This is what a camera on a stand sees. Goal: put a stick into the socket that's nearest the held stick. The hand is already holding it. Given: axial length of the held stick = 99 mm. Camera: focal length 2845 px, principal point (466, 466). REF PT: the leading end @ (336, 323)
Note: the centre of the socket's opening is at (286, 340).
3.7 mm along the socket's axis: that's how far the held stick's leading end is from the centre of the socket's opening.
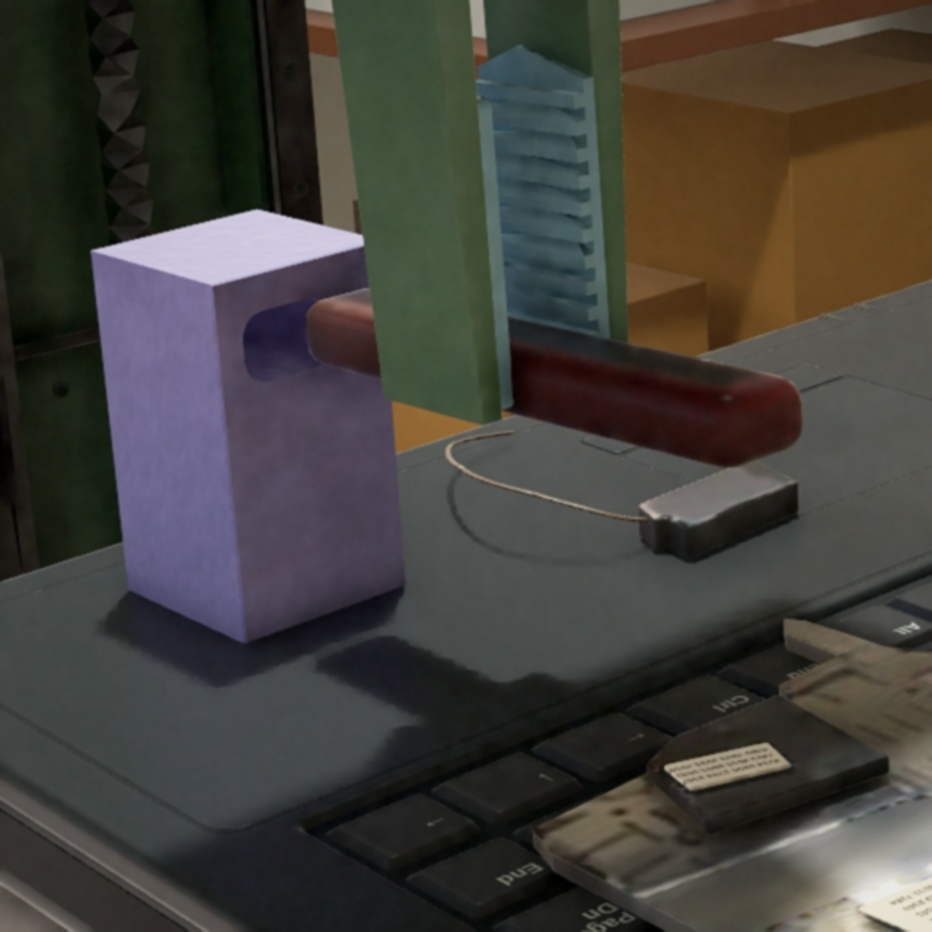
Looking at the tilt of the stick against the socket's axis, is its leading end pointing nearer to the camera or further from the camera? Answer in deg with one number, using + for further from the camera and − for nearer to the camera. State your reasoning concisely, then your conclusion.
If it were straight, the stick would be seen about 39° from end-on
It's seen about 38° from end-on
Its rear end leans 39 - 38 = 1° nearer to the camera, so its leading end points further from the camera
Answer: 1

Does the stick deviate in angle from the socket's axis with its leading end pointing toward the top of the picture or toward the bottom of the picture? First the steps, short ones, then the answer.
Leading end at (336, 323)
50 mm back along its center line: (536, 371)
If it were straight, that would be at (538, 381)
The difference has a component of 9.3 px toward the top of the picture
At about 6.71 px/mm, that's 9.3 / 6.71 = 1.4 mm
Its rear end leans asin(1.4 / 50) = 2° that way, so its leading end points toward the bottom of the picture
Answer: down

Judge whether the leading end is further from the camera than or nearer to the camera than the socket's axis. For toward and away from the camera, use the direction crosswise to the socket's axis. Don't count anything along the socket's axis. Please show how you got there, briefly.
Leading end at (336, 323), socket at (286, 340)
Gap along the axis ≈ 3.7 mm
Pushed straight in, it lands at (322, 319)
Its miss has a component of 28.4 px further from the camera
Scale that way ≈ 4.84 px/mm
Offset = 28.4 / 4.84 = 5.9 mm
Answer: further
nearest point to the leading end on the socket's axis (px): (300, 344)
